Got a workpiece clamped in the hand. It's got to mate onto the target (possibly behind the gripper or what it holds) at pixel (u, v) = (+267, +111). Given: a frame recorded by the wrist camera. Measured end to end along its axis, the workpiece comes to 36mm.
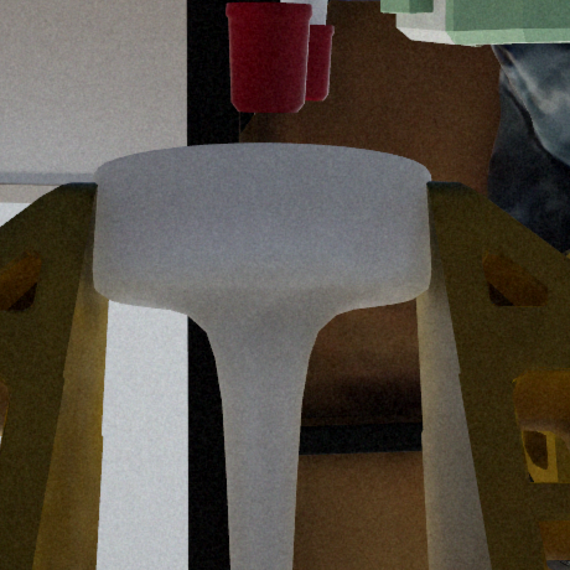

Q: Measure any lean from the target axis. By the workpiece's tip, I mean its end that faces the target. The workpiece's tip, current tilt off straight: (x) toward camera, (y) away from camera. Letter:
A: y
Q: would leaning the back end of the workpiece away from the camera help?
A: yes
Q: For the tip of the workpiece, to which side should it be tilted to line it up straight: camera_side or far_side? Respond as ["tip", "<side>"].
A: ["tip", "camera_side"]
